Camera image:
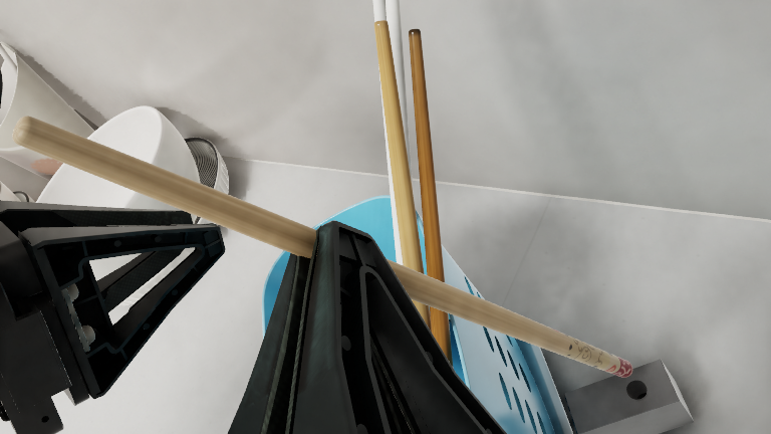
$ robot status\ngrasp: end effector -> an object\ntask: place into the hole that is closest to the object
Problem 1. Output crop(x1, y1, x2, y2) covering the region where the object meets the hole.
crop(590, 320, 700, 430)
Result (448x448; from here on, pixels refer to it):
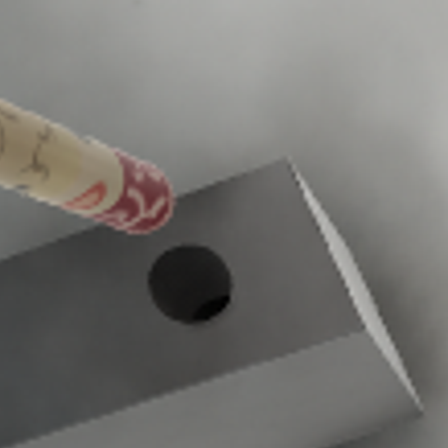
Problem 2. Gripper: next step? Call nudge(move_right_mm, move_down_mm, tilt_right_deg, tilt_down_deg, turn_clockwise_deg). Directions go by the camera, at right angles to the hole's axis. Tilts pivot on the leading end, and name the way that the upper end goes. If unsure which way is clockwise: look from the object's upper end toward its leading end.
nudge(0.3, 4.6, 7, -11, 0)
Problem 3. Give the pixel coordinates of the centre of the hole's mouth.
(190, 283)
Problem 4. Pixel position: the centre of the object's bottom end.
(142, 199)
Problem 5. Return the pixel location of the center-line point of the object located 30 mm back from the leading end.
(31, 155)
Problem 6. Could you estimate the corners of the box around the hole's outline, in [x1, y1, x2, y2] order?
[148, 244, 232, 323]
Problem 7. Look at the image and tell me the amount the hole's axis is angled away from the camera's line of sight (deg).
23°
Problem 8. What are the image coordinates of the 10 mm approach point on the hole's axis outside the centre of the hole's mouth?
(164, 250)
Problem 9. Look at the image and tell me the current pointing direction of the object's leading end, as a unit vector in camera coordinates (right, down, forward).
[0.63, 0.31, 0.71]
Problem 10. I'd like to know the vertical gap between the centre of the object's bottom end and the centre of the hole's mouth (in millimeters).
13.0 mm
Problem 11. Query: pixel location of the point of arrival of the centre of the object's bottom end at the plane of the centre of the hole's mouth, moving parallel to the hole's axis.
(176, 243)
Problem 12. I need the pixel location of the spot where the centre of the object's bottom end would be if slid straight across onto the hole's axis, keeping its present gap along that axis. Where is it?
(155, 240)
